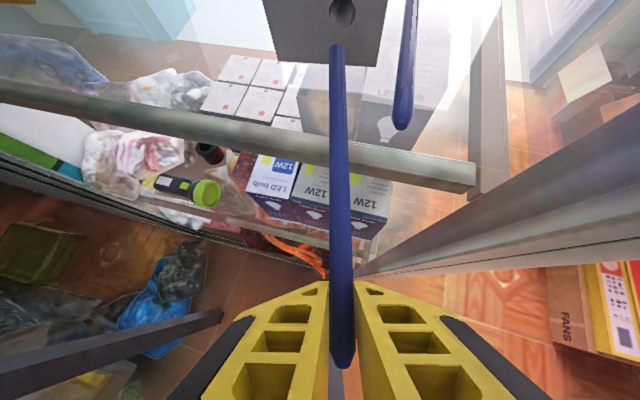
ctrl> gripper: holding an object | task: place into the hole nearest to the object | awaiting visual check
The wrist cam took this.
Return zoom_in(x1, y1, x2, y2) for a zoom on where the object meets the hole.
zoom_in(250, 0, 400, 150)
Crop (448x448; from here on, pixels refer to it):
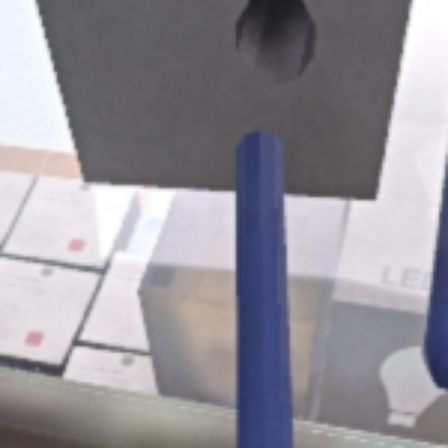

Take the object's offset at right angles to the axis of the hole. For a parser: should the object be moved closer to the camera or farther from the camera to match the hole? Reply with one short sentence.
It should be moved closer to the camera.

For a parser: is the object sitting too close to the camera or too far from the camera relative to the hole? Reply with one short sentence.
It is too far from the camera.

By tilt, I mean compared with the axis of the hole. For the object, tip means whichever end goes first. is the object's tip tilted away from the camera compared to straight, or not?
no
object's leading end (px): [259, 151]
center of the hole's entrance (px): [275, 40]
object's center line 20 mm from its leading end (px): [261, 259]
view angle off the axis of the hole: 29°
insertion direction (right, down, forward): [0.19, -0.92, 0.34]
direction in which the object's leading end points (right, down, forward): [0.00, -0.99, 0.17]
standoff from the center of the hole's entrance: 20.0 mm
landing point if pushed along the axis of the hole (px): [277, 74]
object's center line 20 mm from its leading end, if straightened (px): [238, 238]
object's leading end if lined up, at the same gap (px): [256, 118]
